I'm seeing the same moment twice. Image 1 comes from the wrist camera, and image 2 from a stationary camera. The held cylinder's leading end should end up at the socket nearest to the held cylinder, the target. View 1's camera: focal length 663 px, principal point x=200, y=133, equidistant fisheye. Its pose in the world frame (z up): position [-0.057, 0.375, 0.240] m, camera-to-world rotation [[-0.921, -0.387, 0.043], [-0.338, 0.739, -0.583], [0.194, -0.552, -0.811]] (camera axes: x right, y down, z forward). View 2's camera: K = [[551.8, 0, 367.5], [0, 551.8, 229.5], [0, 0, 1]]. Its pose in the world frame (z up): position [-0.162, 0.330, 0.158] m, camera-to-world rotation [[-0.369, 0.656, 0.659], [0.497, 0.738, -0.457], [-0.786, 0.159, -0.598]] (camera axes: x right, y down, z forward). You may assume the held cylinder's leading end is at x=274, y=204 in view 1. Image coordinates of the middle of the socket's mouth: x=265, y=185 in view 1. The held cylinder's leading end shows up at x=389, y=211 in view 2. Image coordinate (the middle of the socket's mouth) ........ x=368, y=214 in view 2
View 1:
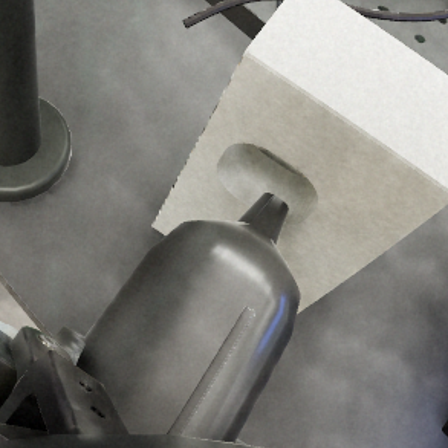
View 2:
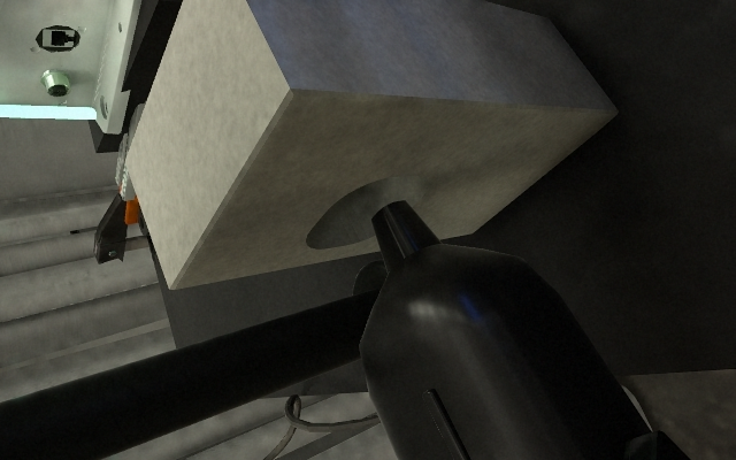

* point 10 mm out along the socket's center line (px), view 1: x=250, y=209
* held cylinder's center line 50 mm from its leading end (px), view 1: x=190, y=339
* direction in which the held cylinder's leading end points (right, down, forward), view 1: [0.50, -0.67, 0.55]
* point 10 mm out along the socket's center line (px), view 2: x=385, y=248
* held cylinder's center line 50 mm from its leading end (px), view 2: x=493, y=401
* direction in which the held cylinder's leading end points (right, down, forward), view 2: [-0.44, -0.84, 0.32]
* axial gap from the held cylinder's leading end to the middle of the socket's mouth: 2.8 mm
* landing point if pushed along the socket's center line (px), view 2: x=384, y=202
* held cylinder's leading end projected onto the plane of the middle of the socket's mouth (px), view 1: x=278, y=197
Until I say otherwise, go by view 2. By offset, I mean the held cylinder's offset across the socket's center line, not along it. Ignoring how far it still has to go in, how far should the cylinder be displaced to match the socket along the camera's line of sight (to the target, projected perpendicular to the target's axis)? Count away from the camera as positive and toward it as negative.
+2.3 mm
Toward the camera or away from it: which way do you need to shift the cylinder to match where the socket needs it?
Away
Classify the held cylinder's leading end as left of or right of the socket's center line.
right
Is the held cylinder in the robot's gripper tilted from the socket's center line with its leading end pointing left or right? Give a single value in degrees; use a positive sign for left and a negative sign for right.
+1
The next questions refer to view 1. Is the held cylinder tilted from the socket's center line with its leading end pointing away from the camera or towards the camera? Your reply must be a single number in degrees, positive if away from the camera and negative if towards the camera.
-1
